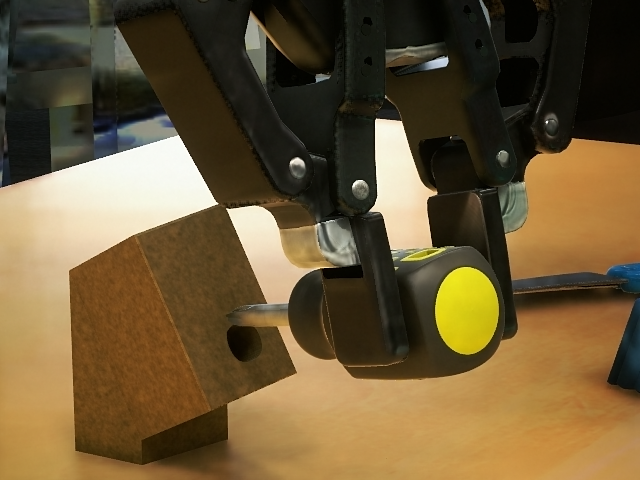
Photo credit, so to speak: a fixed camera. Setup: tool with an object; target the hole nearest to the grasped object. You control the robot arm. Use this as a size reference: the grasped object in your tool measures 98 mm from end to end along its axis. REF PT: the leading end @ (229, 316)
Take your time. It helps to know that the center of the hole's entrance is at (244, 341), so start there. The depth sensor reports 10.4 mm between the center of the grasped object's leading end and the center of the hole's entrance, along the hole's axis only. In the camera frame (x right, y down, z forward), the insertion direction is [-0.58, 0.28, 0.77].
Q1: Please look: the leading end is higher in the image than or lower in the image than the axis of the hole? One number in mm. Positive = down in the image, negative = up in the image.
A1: -8

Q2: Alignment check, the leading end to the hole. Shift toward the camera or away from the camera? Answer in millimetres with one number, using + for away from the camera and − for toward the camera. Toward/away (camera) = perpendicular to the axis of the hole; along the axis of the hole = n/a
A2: 9

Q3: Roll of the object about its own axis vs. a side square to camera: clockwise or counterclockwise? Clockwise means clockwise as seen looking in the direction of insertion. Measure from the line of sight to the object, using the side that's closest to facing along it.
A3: Counterclockwise

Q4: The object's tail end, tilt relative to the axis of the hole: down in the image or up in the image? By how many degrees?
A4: Down, 14°

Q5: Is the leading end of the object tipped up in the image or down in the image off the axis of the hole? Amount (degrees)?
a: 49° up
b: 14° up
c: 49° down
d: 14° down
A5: b

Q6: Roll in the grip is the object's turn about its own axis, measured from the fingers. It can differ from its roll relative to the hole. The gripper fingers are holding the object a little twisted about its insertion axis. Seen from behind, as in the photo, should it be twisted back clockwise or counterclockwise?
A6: Clockwise
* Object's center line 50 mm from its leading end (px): (344, 313)
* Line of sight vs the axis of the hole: 37°
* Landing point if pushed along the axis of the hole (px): (209, 326)
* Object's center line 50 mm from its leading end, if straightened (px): (334, 266)
